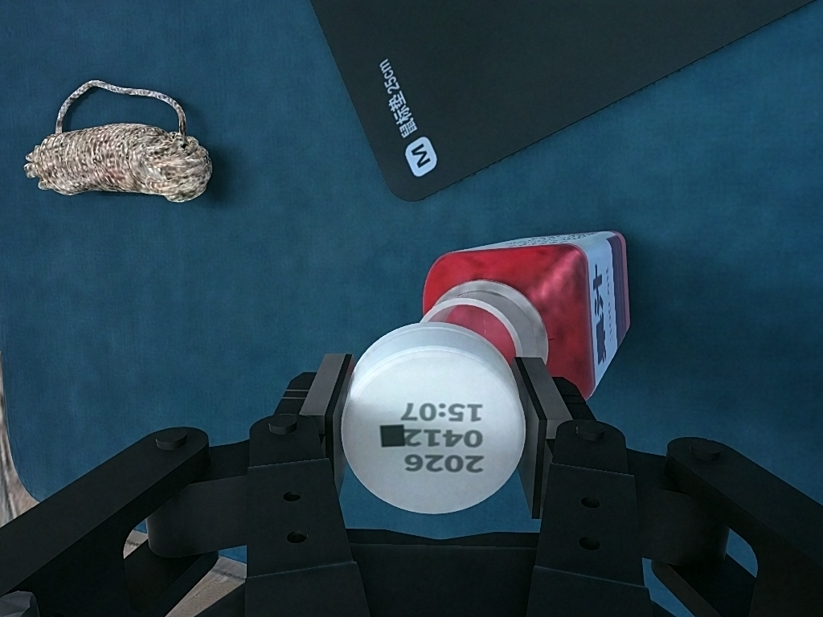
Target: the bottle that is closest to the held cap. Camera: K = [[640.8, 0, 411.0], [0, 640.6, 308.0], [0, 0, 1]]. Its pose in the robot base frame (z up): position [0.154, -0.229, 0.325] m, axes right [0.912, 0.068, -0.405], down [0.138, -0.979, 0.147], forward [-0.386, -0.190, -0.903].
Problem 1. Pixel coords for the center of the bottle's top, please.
(465, 355)
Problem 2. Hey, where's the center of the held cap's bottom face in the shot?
(432, 402)
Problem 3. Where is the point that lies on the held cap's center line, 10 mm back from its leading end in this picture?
(432, 421)
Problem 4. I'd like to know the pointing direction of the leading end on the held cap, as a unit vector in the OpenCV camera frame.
[0.02, -0.28, 0.96]
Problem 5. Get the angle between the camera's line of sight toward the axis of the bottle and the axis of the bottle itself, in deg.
23.1
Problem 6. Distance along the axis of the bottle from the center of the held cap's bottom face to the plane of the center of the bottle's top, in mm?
35.5 mm
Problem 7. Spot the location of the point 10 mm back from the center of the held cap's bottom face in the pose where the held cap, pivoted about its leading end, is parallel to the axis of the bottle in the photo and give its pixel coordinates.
(415, 414)
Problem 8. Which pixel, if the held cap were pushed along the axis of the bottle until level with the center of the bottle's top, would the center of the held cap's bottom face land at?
(478, 367)
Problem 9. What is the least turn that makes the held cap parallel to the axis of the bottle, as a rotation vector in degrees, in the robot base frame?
[-6, -23, 0]
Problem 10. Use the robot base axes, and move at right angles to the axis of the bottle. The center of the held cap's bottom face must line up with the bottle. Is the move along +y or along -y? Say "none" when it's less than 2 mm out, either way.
+y
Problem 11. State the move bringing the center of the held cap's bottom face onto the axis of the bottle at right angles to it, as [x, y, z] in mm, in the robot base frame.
[-4.3, 2.8, 0.0]
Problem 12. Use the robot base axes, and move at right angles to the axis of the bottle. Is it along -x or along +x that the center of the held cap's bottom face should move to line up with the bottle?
-x
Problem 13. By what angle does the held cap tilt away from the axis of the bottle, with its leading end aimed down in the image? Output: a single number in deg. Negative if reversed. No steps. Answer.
-7.3
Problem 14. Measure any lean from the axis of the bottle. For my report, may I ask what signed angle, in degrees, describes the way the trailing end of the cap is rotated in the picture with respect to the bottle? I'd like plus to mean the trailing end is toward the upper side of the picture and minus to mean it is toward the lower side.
-7.3°
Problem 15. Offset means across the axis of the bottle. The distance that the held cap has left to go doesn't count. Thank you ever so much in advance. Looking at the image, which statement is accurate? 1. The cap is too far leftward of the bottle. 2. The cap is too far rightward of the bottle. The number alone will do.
2
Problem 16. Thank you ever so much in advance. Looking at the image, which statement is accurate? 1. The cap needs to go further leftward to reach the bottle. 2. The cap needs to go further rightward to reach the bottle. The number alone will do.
1
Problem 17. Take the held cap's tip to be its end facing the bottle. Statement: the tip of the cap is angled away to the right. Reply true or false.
false
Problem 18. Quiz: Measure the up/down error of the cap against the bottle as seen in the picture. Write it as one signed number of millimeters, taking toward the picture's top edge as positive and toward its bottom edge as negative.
-3.1 mm
